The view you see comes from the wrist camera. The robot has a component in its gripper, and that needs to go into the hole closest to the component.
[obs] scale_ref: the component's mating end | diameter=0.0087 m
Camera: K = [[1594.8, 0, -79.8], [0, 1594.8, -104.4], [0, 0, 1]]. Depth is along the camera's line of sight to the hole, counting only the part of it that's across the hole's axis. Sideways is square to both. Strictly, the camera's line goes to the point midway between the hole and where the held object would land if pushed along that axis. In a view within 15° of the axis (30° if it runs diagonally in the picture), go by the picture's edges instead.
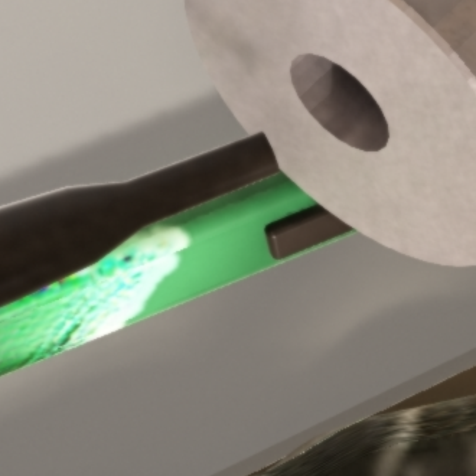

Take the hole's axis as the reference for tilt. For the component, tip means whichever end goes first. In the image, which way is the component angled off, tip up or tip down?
Tip down

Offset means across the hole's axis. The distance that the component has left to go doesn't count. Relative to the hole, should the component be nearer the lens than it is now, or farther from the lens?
Nearer

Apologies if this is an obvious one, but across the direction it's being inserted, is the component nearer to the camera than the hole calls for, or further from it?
further

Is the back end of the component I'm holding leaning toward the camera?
No.
